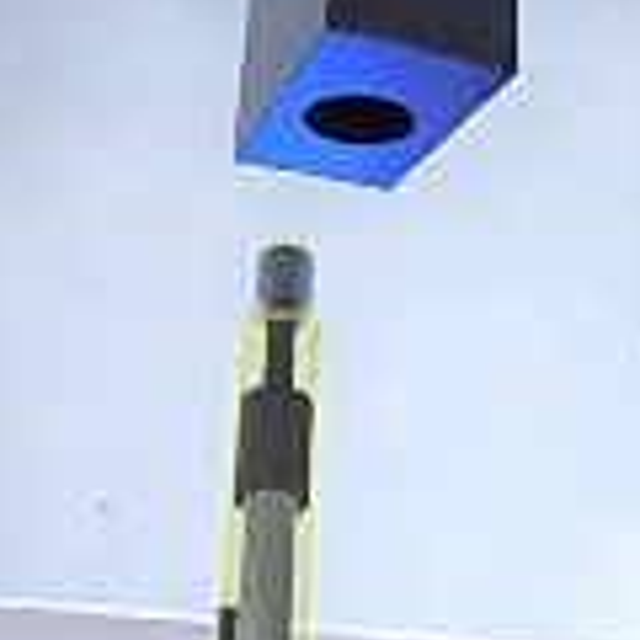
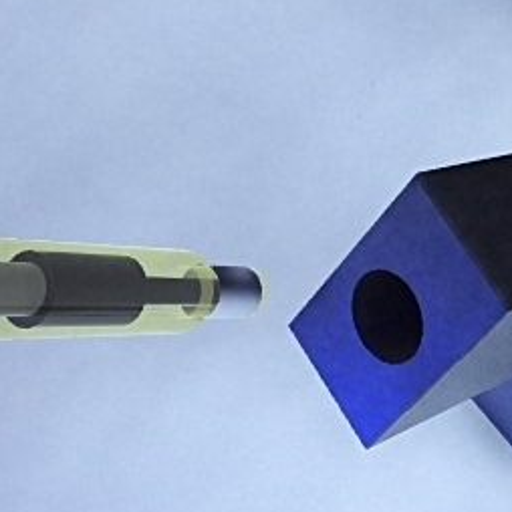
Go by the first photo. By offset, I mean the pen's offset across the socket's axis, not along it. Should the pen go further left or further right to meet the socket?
right
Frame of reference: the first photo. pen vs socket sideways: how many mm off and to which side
7.3 mm, left
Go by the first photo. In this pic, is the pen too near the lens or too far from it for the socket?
Too near
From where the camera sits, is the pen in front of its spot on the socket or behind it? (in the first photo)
in front
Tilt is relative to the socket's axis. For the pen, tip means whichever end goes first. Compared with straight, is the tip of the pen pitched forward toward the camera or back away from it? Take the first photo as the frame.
The tip is pitched back away from the camera.
